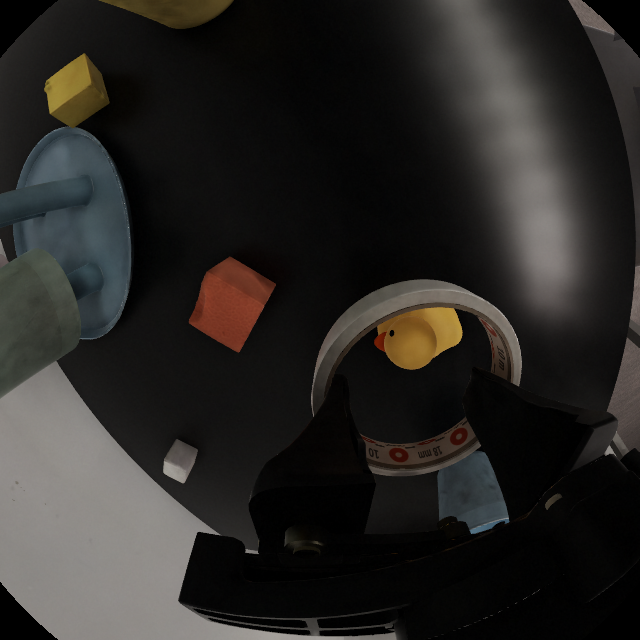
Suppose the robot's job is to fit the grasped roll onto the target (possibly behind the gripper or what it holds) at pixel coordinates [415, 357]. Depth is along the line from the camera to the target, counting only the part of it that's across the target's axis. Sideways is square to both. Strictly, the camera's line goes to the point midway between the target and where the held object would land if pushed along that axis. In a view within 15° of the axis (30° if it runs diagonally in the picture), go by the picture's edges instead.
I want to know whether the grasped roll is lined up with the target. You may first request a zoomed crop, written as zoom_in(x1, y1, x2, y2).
zoom_in(280, 220, 570, 510)
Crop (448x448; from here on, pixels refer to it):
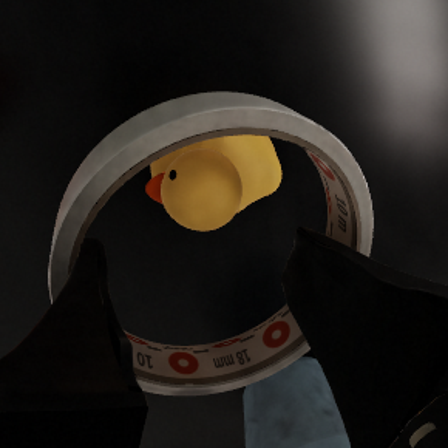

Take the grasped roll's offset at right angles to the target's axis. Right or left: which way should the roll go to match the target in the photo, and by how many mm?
Right, 3 mm

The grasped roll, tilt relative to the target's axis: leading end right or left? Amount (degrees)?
Left, 5°

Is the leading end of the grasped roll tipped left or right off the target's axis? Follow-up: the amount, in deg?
Left, 5°

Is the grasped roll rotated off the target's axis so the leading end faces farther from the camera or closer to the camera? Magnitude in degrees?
Farther, 6°

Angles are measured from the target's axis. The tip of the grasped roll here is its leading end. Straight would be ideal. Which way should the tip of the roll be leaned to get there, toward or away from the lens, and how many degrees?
Toward the lens, 6°

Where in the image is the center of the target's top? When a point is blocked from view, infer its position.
[209, 212]

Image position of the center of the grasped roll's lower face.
[209, 246]

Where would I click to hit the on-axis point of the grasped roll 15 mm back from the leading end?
[222, 275]

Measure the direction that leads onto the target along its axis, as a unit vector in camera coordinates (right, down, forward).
[0.09, -0.43, 0.90]

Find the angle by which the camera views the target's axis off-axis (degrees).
36°

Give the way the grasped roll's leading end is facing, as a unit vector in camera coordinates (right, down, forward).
[0.06, -0.32, 0.95]

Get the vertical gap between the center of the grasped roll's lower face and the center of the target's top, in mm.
17 mm

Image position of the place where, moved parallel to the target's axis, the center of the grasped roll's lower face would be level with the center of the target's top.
[199, 214]

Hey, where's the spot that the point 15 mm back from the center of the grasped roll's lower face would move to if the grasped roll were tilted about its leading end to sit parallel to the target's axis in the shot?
[219, 281]

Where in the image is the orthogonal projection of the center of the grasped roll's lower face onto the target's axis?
[220, 244]
